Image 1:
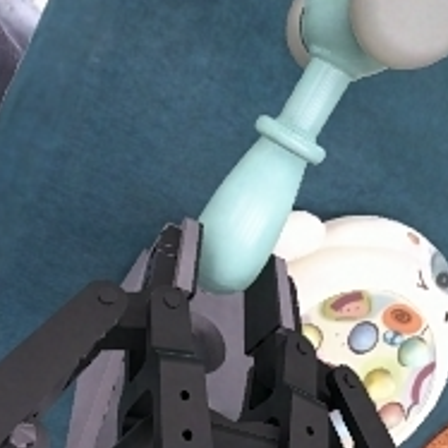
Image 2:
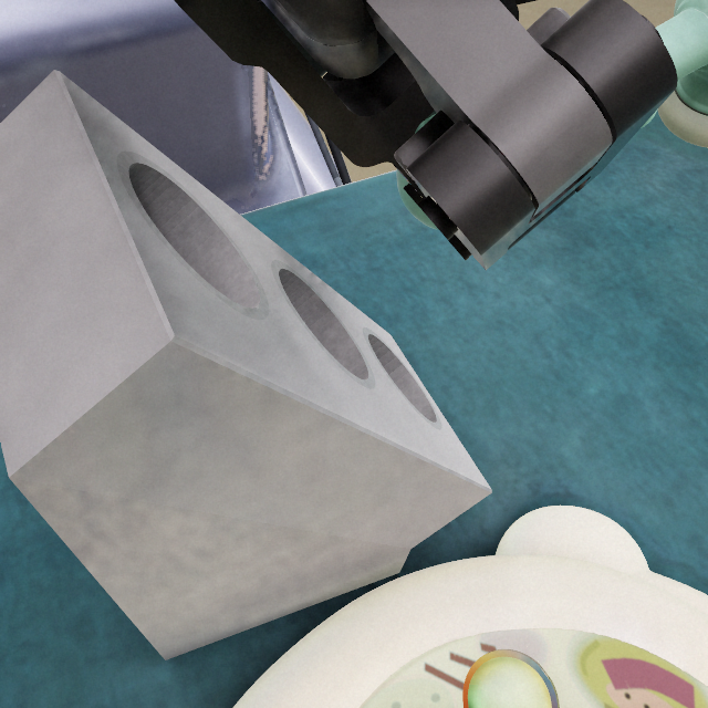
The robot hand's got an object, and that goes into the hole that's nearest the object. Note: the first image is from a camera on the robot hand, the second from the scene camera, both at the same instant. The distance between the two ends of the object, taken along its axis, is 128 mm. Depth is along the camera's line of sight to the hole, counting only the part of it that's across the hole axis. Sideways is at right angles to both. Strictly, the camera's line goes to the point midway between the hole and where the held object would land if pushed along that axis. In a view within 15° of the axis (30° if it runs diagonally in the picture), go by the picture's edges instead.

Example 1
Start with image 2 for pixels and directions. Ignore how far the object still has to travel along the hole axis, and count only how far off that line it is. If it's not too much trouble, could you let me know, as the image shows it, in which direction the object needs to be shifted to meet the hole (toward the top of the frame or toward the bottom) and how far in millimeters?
Toward the bottom of the frame, 11.1 mm

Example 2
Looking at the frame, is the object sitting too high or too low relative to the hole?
Too high

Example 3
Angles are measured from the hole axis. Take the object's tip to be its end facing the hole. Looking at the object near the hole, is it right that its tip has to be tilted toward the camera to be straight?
No

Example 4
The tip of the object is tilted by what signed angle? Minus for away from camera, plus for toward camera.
+17°

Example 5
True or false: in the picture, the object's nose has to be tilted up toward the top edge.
False

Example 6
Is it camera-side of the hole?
No.

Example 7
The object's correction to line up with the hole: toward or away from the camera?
Toward
